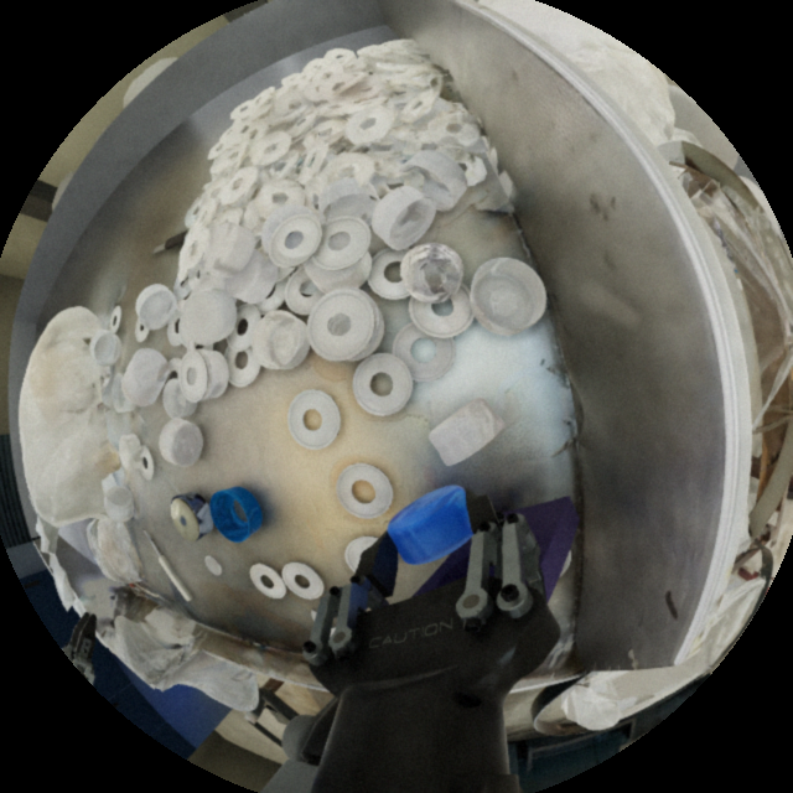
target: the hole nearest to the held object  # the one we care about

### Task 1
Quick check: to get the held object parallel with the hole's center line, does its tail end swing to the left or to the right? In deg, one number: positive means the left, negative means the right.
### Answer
1

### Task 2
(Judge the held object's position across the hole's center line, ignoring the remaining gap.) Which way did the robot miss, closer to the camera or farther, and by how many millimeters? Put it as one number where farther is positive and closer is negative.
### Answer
+21 mm

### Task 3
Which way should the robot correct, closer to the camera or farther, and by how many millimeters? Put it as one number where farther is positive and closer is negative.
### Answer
-21 mm

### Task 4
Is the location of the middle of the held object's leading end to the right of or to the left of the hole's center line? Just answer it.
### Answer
left

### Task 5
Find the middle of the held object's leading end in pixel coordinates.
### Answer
(441, 537)

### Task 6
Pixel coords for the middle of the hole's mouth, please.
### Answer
(476, 576)

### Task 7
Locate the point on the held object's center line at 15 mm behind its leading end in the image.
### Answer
(430, 519)

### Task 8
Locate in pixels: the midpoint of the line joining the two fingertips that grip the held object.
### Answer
(430, 509)

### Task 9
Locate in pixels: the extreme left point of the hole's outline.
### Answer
(434, 601)

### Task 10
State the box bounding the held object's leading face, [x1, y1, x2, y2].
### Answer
[402, 511, 481, 565]

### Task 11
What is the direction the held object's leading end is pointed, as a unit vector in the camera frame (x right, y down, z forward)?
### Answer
[0.50, 0.86, -0.11]

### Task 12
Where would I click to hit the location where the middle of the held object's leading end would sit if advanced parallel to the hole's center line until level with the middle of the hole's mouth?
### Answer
(461, 567)

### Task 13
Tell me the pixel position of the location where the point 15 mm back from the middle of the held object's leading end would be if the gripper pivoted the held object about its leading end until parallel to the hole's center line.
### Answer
(430, 519)
